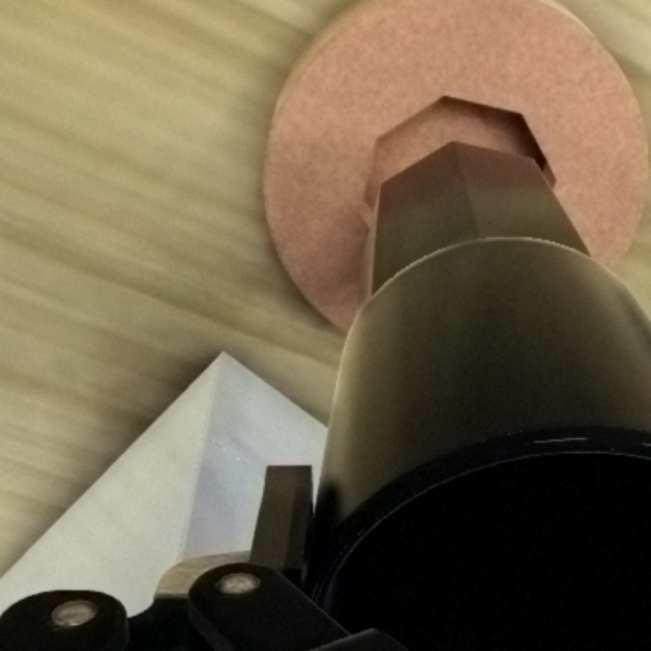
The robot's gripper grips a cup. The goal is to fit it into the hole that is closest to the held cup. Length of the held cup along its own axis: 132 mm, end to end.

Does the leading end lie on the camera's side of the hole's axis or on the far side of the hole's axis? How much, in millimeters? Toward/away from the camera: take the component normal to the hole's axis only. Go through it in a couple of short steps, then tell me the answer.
Leading end at (465, 239), hole at (457, 196)
Gap along the axis ≈ 48.6 mm
Pushed straight in, it lands at (448, 173)
Its miss has a component of 24.8 px towards the camera
Scale that way ≈ 3.16 px/mm
Offset = 24.8 / 3.16 = 7.8 mm
Answer: 7.8 mm to the camera's side

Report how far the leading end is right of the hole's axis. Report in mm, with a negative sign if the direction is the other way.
-1.0

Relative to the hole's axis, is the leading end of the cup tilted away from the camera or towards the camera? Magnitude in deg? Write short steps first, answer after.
Leading end at (465, 239)
50 mm back along its center line: (487, 343)
If it were straight, that would be at (488, 333)
The difference has a component of 9.8 px away from the camera
At about 3.94 px/mm, that's 9.8 / 3.94 = 2.5 mm
Its tail end leans asin(2.5 / 50) = 3° that way, so its leading end points towards the camera
Answer: 3° towards

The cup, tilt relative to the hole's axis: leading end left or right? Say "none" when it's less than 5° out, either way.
none
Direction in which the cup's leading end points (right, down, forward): [-0.06, -0.63, 0.78]
